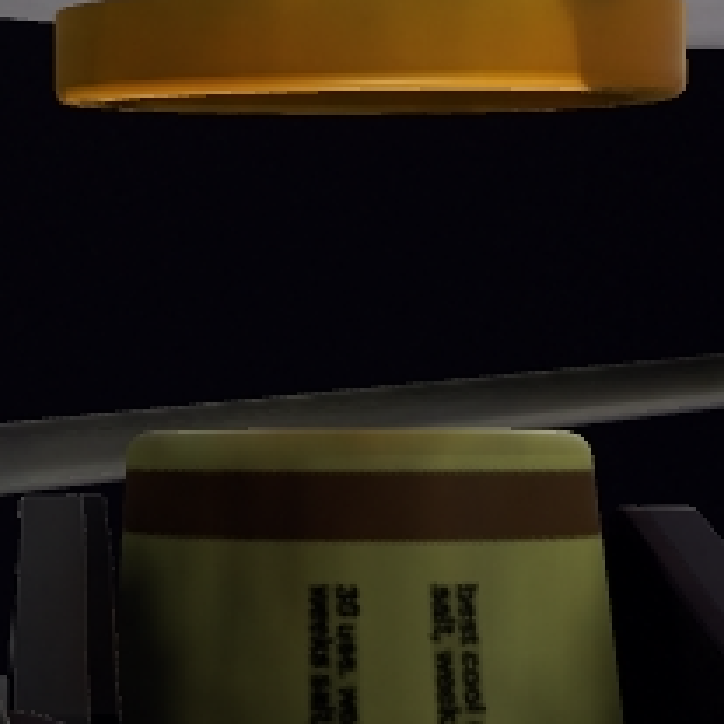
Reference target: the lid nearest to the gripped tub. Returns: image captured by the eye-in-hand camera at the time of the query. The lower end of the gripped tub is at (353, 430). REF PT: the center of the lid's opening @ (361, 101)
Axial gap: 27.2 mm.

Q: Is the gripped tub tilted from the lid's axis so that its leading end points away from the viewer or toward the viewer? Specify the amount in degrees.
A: away, 7°
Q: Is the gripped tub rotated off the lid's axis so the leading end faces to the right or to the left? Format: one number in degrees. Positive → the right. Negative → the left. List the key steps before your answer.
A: Leading end at (353, 430)
20 mm back along its center line: (362, 681)
If it were straight, that would be at (354, 675)
The difference has a component of 7.8 px to the right
At about 12.48 px/mm, that's 7.8 / 12.48 = 0.6 mm
Its back end leans asin(0.6 / 20) = 2° that way, so its leading end points to the left
Answer: -2
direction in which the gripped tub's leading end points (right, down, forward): [0.00, -0.98, 0.18]
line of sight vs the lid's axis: 87°
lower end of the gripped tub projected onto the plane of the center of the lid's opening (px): (351, 102)
